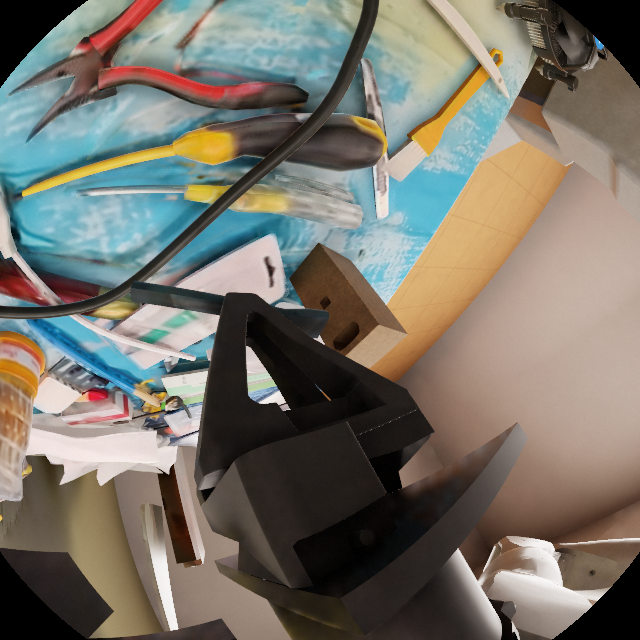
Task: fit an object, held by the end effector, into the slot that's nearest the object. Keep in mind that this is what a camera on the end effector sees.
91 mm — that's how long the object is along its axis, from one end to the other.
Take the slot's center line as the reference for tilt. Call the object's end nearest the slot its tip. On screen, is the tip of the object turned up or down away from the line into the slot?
up
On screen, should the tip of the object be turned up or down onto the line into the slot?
down
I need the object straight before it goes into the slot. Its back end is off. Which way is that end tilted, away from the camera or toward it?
Away from the camera.
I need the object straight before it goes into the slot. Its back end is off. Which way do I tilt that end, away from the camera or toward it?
Toward the camera.
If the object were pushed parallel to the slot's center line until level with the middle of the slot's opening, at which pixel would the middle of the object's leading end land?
[350, 331]
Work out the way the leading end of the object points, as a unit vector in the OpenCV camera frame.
[0.87, 0.15, 0.47]
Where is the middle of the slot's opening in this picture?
[346, 336]
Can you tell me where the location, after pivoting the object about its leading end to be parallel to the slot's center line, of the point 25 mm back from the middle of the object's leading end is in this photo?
[284, 315]
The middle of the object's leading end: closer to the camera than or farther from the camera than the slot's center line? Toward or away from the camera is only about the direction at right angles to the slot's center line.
Closer
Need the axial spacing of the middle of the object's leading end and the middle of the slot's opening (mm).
24.5
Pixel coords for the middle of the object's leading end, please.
[322, 325]
